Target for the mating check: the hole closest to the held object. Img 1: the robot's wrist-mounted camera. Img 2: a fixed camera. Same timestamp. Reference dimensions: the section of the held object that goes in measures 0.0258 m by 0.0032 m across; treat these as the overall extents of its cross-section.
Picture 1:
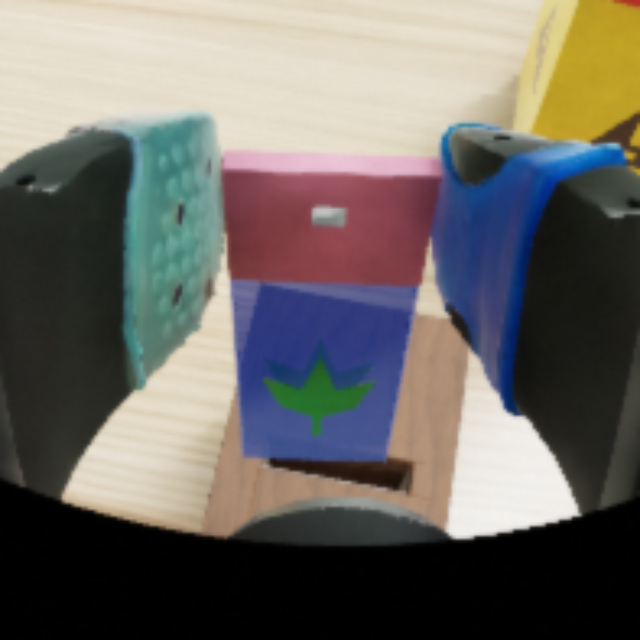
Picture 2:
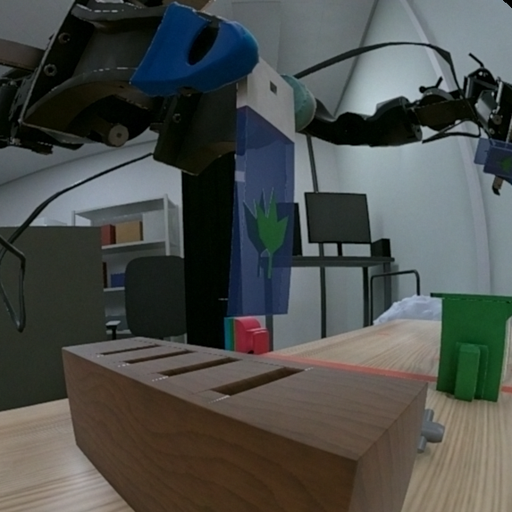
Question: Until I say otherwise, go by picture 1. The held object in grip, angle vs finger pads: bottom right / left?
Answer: Left

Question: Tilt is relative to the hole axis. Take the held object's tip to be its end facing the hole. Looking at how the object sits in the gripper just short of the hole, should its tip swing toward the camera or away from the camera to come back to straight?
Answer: Its tip should swing 6° away from the camera.

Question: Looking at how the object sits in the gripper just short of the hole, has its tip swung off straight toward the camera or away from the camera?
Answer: Its tip has swung 6° toward the camera.

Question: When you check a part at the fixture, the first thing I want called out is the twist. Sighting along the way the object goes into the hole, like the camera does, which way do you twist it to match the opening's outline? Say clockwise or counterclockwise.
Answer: clockwise

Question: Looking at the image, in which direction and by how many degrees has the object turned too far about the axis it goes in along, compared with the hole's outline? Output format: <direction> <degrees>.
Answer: counterclockwise 9

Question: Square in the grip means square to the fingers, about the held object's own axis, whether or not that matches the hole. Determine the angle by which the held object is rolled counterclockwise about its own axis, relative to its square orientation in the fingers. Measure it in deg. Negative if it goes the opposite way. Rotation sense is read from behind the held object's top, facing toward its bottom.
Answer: 0

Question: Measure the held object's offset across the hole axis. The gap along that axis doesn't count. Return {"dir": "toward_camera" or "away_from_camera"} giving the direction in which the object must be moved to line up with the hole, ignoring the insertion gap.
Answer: {"dir": "away_from_camera"}

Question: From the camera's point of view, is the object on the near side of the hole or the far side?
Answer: The near side.
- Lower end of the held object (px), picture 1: (314, 452)
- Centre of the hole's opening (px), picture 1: (337, 464)
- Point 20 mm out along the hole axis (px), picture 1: (347, 427)
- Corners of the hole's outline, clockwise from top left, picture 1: (267, 435), (412, 463), (408, 493), (261, 465)
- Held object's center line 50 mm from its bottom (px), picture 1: (324, 289)
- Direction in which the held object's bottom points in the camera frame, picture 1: [-0.02, 0.62, 0.78]
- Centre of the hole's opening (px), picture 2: (262, 379)
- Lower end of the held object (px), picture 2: (260, 314)
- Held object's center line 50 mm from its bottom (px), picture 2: (268, 138)
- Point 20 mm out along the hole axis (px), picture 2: (261, 299)
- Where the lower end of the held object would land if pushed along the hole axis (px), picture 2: (261, 372)
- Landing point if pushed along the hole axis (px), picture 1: (309, 480)

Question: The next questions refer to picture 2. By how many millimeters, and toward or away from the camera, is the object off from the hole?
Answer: 6.5 mm away from the camera.

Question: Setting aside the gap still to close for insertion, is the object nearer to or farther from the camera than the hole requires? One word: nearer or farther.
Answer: farther
